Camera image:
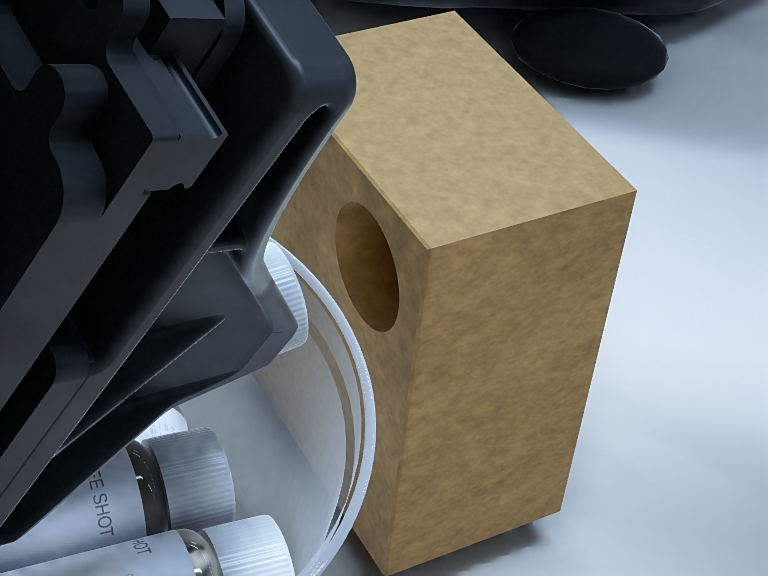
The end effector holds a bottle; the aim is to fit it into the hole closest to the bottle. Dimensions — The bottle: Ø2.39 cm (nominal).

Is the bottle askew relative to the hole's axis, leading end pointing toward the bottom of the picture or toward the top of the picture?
Up
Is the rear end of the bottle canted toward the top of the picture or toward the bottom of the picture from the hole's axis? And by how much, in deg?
Down, 3 deg
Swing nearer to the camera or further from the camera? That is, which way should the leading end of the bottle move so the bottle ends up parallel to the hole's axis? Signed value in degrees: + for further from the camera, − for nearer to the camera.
4
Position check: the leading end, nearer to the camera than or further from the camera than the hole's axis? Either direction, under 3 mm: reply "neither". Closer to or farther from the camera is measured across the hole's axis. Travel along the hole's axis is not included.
neither
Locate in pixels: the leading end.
(286, 292)
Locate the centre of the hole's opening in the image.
(366, 267)
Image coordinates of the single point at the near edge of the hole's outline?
(393, 259)
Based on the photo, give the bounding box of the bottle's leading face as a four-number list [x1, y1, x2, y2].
[263, 239, 310, 344]
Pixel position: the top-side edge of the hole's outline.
(347, 202)
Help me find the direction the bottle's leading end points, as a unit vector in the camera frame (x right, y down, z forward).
[0.89, -0.31, 0.34]
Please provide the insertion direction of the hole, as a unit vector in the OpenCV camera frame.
[0.88, -0.25, 0.41]
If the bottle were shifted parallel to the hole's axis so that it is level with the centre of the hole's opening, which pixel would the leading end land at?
(363, 270)
